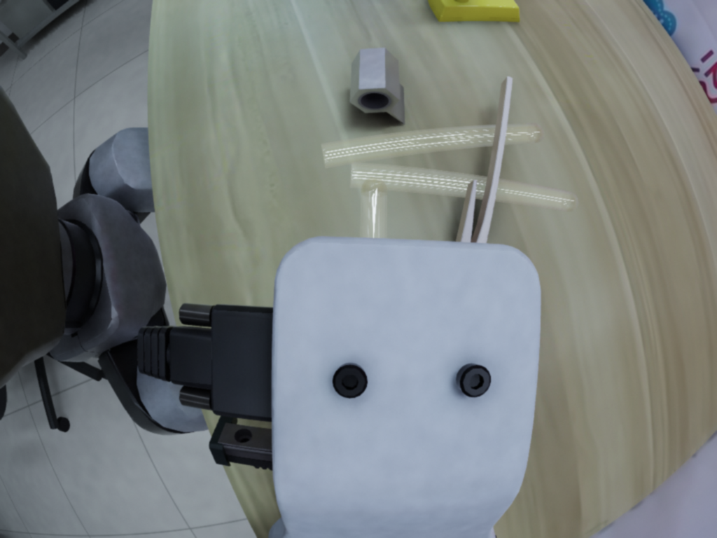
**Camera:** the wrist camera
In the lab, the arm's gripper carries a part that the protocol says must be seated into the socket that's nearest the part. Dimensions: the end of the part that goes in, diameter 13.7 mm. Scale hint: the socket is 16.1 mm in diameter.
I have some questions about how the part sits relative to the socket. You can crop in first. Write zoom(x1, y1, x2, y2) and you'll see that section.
zoom(190, 30, 440, 280)
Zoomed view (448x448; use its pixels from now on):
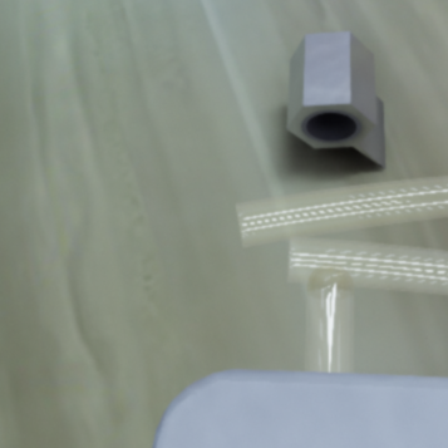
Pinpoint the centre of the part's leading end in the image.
(330, 265)
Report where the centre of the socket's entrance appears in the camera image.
(331, 127)
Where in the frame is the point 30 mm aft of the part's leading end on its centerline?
(329, 365)
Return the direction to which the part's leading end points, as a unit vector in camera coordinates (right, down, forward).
[0.02, -1.00, 0.05]
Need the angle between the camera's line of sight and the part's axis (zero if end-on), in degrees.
72 degrees
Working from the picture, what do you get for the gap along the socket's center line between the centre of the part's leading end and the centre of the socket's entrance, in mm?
48.3 mm
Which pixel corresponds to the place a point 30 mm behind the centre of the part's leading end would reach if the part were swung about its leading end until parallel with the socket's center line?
(329, 363)
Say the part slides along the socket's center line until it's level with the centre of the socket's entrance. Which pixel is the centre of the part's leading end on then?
(332, 130)
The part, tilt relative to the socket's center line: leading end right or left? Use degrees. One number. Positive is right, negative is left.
0
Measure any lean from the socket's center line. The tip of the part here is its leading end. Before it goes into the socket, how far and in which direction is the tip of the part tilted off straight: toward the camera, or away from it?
4° toward the camera
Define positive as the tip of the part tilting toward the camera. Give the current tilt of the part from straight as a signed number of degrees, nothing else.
4
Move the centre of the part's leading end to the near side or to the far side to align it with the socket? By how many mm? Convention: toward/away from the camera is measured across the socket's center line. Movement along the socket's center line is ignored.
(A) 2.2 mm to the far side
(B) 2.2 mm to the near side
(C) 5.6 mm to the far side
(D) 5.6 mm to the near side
B
